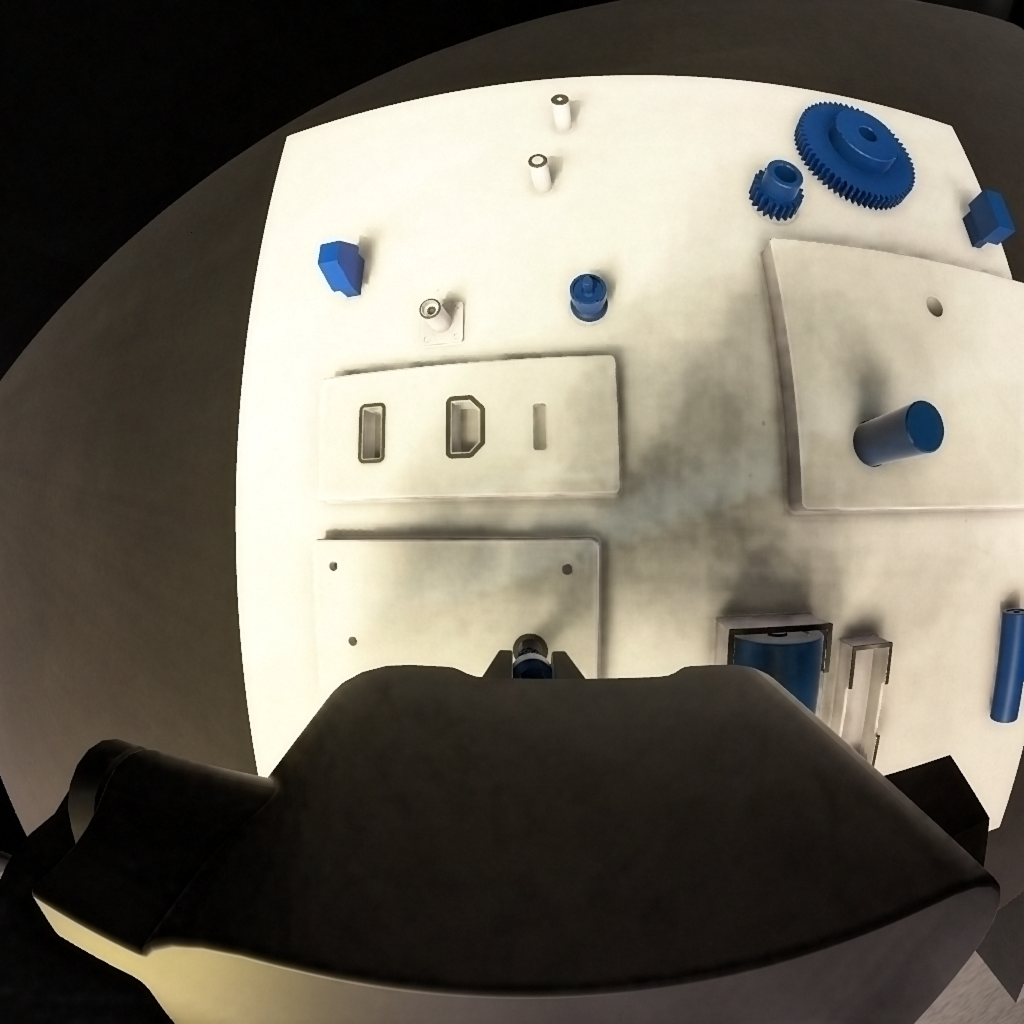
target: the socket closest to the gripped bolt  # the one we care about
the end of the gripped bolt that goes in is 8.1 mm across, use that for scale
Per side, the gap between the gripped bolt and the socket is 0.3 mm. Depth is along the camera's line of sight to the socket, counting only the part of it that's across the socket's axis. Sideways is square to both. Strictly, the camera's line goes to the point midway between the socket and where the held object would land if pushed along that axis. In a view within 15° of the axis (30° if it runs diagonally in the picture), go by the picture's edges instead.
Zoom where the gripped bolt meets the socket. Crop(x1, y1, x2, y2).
crop(470, 620, 570, 720)
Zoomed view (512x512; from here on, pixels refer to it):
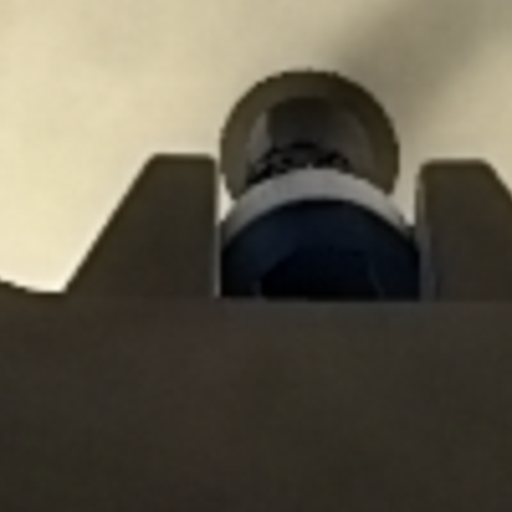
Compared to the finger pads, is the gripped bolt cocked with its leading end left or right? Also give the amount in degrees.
0°
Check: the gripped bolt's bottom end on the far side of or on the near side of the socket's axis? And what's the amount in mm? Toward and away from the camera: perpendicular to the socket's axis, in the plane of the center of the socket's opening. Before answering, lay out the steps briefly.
Leading end at (301, 196), socket at (308, 157)
Gap along the axis ≈ 4.7 mm
Pushed straight in, it lands at (311, 179)
Its miss has a component of 18.2 px to the far side
Scale that way ≈ 13.79 px/mm
Offset = 18.2 / 13.79 = 1.3 mm
So: far side, 1.3 mm
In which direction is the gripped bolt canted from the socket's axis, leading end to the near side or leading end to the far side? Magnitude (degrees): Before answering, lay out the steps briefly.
Leading end at (301, 196)
20 mm back along its center line: (313, 268)
If it were straight, that would be at (255, 281)
The difference has a component of 37.0 px to the near side
At about 15.65 px/mm, that's 37.0 / 15.65 = 2.4 mm
Its rear end leans asin(2.4 / 20) = 7° that way, so its leading end points to the far side
So: far side, 7°
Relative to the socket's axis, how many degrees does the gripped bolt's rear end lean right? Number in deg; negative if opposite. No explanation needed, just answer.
8
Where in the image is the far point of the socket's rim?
(278, 210)
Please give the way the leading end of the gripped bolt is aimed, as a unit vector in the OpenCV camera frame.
[0.00, 0.07, 1.00]
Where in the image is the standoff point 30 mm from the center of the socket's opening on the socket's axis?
(237, 281)
